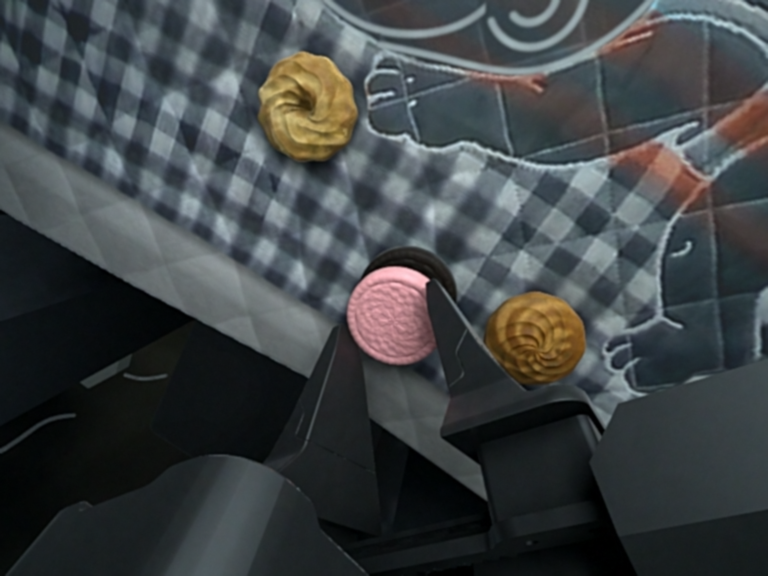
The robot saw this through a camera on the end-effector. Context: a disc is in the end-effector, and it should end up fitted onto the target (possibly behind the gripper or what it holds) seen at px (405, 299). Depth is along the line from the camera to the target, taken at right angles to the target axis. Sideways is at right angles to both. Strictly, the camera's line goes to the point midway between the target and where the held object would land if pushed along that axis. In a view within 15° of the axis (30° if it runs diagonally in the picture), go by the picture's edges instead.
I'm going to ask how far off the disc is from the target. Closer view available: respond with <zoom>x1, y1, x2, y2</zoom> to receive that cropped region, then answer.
<zoom>300, 200, 540, 440</zoom>
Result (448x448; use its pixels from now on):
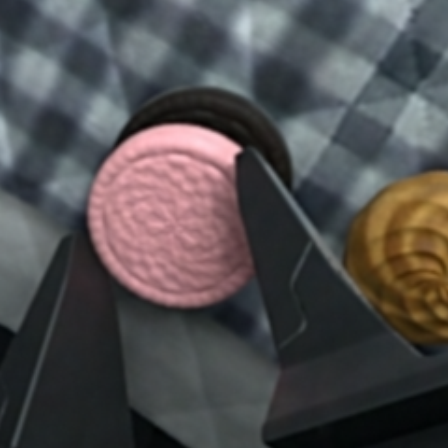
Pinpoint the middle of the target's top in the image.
x=196, y=186
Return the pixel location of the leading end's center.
x=184, y=209
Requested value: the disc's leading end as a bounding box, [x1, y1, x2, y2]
[99, 124, 273, 289]
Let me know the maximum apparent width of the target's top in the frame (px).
185
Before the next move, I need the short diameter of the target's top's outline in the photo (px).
171
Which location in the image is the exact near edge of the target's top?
x=236, y=104
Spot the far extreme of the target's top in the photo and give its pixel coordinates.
x=159, y=261
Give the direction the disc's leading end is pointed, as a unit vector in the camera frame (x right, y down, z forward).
[0.24, -0.32, 0.92]
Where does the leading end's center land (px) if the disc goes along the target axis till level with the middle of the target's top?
x=185, y=206
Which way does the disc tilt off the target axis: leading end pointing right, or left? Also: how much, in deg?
1° right
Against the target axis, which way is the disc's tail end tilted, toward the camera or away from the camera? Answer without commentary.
away
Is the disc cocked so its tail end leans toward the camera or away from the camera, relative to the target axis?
away
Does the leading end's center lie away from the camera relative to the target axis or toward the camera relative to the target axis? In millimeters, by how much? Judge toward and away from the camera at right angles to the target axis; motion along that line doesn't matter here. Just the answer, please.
5 mm away
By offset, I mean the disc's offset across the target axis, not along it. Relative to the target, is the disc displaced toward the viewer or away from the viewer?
Away from the viewer
